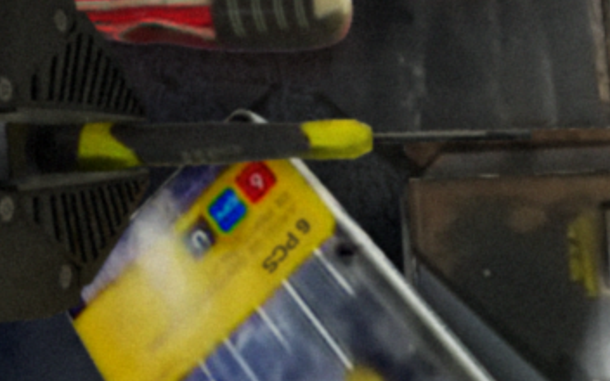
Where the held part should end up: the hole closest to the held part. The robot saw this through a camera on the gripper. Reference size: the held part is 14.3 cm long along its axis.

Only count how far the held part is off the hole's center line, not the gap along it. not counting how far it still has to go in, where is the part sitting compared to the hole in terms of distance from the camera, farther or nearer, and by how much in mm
farther, 2.7 mm
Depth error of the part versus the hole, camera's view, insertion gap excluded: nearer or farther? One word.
farther
